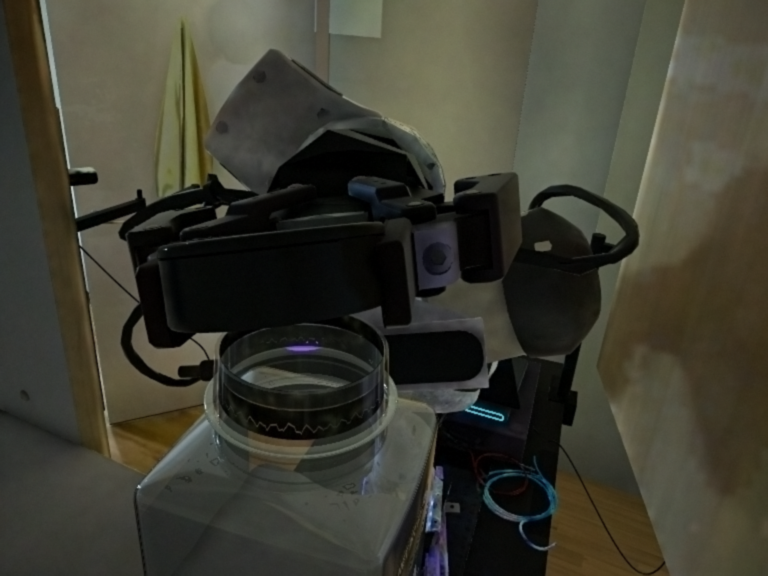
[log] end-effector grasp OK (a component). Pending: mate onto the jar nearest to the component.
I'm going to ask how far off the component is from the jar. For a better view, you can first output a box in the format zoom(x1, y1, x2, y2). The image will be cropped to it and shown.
zoom(80, 100, 540, 560)
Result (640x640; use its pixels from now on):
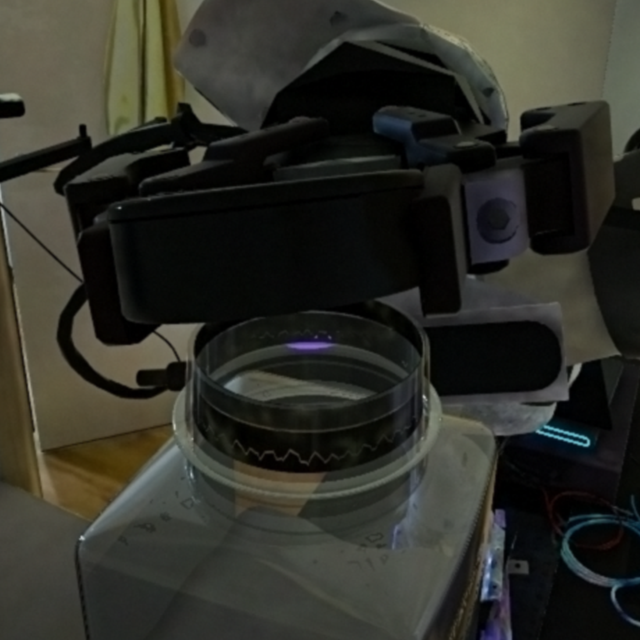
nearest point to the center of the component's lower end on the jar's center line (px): (311,261)
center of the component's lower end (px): (283,293)
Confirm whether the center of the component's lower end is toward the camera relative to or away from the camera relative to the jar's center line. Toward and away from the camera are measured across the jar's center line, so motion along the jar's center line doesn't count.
toward
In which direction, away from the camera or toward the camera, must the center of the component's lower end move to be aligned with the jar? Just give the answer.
away
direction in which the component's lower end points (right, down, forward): [0.11, 0.99, 0.10]
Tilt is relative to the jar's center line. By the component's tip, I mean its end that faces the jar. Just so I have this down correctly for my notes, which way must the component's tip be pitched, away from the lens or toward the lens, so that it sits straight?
Away
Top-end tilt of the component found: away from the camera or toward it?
The top end is tilted 20.3° away from the camera.
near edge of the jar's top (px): (312,411)
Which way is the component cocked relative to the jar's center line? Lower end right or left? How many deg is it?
7.2° right
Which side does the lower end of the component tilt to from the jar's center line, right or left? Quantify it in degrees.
7.2° right
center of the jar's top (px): (310,340)
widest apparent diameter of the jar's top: 243 px
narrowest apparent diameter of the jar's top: 123 px
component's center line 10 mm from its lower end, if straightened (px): (283,242)
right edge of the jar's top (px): (430,339)
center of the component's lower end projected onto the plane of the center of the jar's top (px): (283,378)
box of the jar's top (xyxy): [187, 287, 429, 410]
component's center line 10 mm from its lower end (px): (276,238)
